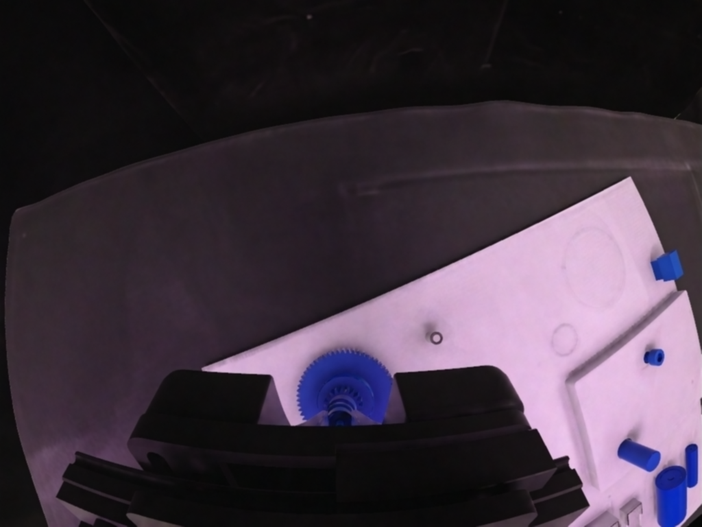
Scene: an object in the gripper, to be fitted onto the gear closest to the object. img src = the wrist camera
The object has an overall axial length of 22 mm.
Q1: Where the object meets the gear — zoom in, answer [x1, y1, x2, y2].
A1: [310, 390, 410, 490]
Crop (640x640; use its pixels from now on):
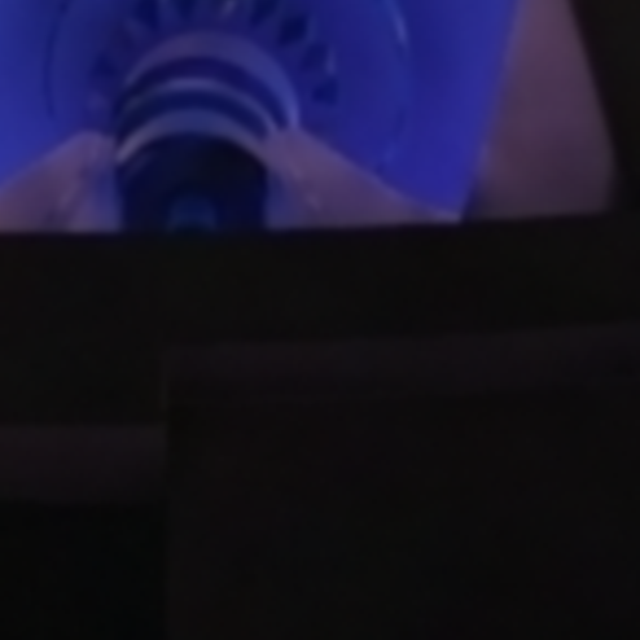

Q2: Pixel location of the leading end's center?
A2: (193, 161)

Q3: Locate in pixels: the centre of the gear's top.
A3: (198, 146)

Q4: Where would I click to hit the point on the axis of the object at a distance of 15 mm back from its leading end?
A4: (192, 216)

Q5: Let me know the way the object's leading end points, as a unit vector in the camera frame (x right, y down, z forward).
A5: [-0.02, 0.16, 0.99]

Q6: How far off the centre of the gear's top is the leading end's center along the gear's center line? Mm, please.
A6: 1.4 mm

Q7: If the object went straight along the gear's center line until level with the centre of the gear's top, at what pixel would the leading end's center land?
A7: (195, 156)

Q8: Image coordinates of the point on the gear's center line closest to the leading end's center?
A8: (197, 151)

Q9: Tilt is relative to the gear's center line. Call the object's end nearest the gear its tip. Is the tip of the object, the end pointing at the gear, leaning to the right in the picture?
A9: No

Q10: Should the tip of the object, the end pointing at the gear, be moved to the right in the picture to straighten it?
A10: Yes

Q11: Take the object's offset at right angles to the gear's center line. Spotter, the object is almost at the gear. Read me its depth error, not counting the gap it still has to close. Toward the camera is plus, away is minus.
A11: -0.9 mm

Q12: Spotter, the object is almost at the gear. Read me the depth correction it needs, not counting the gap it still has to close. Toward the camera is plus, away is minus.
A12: +0.9 mm
